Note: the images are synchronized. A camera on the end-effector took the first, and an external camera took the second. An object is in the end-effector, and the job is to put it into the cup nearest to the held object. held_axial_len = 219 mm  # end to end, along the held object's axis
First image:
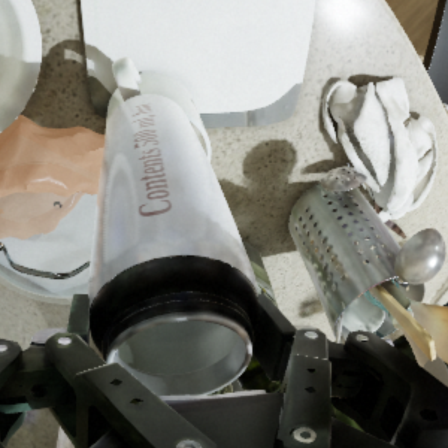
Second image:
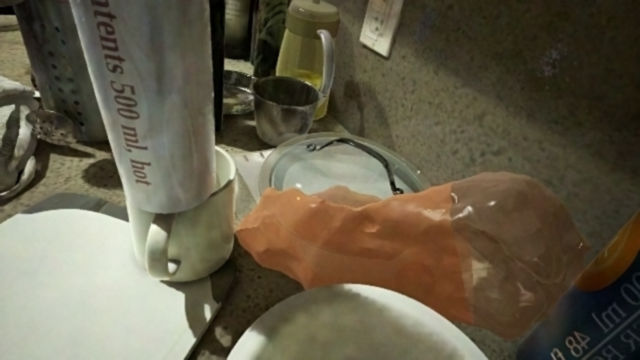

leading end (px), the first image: [148, 134]
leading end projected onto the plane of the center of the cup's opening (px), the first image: [148, 132]
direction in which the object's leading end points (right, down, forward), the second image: [-0.14, 0.75, 0.65]
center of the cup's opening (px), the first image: [157, 157]
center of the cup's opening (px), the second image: [181, 167]
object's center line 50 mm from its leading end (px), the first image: [152, 160]
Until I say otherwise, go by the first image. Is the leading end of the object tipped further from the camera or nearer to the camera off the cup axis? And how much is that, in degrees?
further, 4°
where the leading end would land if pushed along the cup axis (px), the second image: [172, 185]
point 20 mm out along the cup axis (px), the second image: [180, 148]
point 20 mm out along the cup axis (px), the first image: [159, 169]
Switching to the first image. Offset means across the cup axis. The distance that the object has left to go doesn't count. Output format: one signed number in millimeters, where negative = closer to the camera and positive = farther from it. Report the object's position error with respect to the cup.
-24.6
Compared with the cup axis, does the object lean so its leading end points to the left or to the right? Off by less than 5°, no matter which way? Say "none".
none
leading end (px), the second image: [171, 182]
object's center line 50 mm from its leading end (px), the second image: [163, 131]
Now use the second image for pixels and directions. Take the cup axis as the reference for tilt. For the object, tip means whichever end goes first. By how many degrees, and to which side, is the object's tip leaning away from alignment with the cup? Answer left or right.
3 degrees, right
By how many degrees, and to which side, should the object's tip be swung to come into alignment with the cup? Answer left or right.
3 degrees, left
